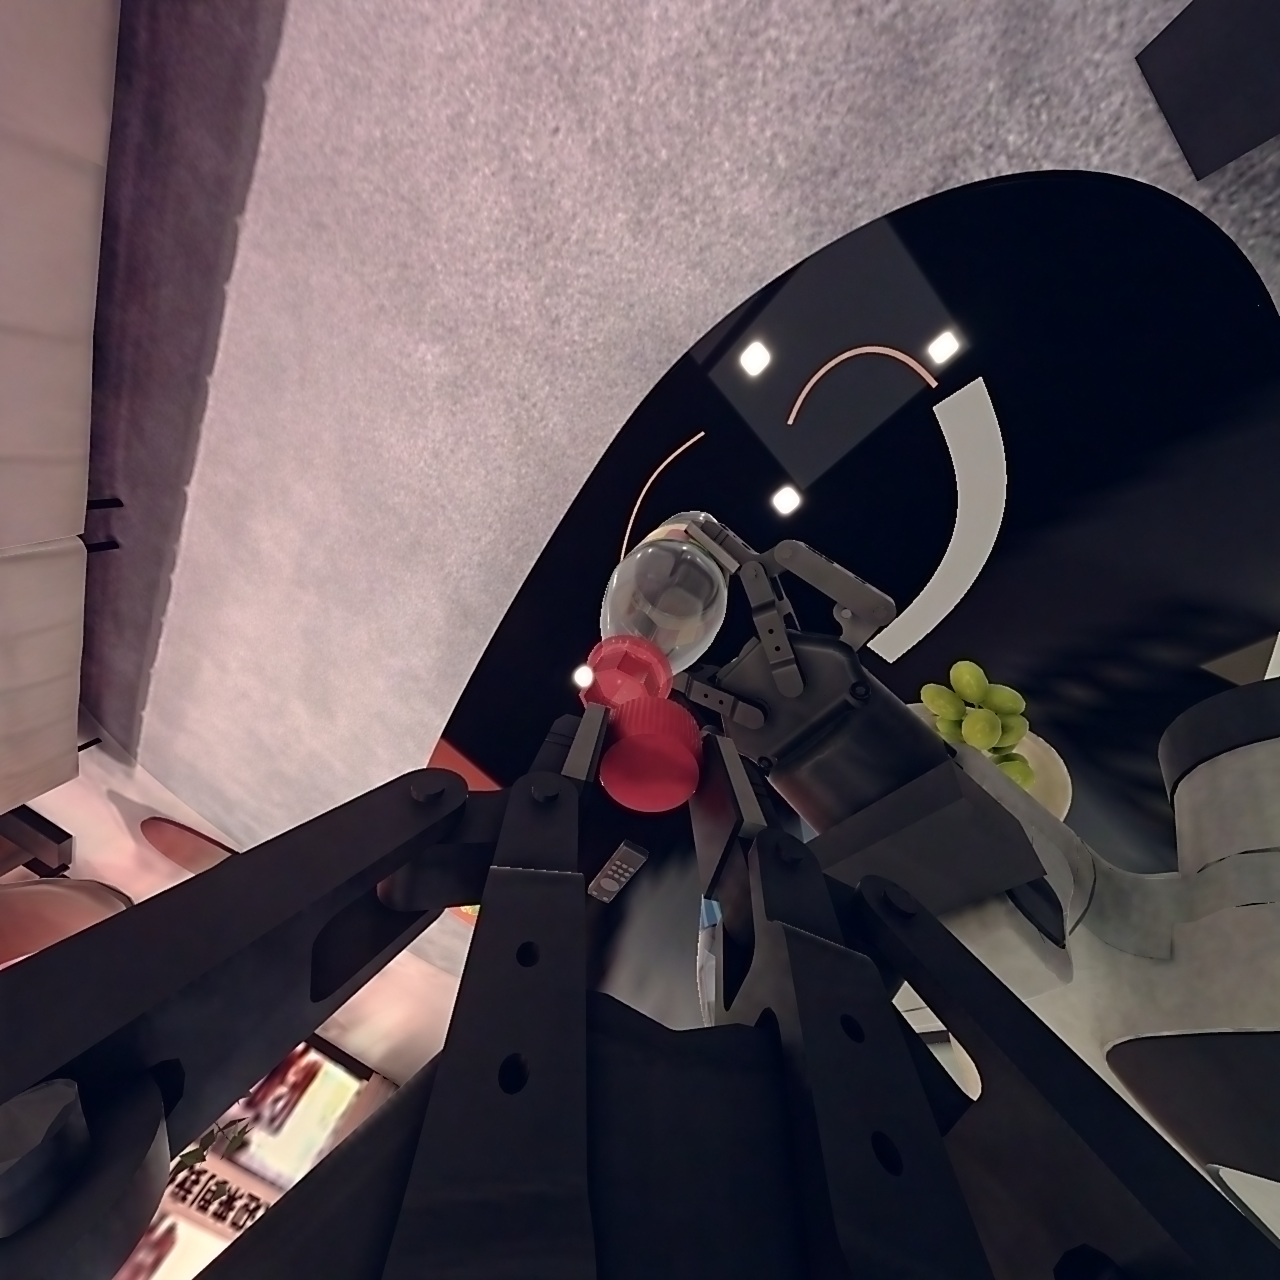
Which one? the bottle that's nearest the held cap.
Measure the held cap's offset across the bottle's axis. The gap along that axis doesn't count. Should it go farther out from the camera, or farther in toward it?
Farther in toward the camera, 3 mm.
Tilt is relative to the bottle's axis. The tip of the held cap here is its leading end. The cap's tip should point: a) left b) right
b
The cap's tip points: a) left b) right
a
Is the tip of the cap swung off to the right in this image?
No.
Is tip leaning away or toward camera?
away
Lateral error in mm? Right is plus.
15 mm
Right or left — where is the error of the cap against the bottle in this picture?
Right
